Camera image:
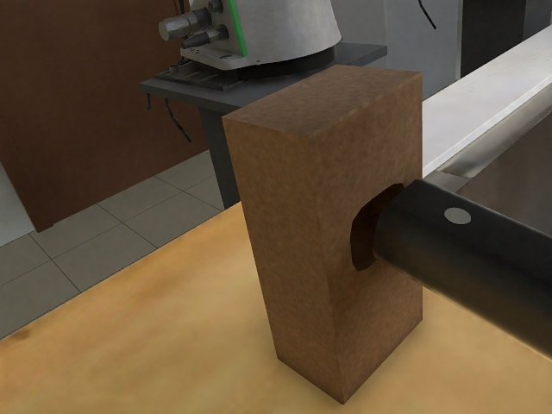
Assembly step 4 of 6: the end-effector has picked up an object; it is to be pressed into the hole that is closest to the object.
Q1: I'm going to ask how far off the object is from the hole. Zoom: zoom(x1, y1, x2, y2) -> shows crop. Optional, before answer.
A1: zoom(252, 50, 552, 350)
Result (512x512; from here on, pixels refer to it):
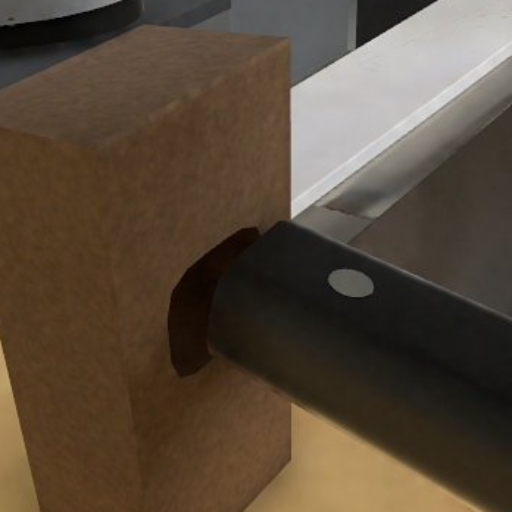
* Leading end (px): (246, 284)
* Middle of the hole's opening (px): (218, 300)
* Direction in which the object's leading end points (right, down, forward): [-0.70, -0.42, 0.57]
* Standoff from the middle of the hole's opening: 1.5 mm
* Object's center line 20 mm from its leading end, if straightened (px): (352, 320)
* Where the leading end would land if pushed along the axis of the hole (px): (239, 281)
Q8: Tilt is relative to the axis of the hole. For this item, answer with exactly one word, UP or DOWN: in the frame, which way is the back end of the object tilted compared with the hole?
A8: DOWN
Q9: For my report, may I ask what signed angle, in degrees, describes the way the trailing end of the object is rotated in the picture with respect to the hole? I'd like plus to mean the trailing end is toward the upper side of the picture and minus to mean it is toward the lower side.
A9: -8°
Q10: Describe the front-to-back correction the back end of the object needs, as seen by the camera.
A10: Leaning toward the camera
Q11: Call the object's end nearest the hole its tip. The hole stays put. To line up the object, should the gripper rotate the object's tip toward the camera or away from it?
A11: Rotate the tip 7° away from the camera.
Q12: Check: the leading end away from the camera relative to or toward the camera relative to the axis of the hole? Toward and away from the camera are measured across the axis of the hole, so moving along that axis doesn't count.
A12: Away
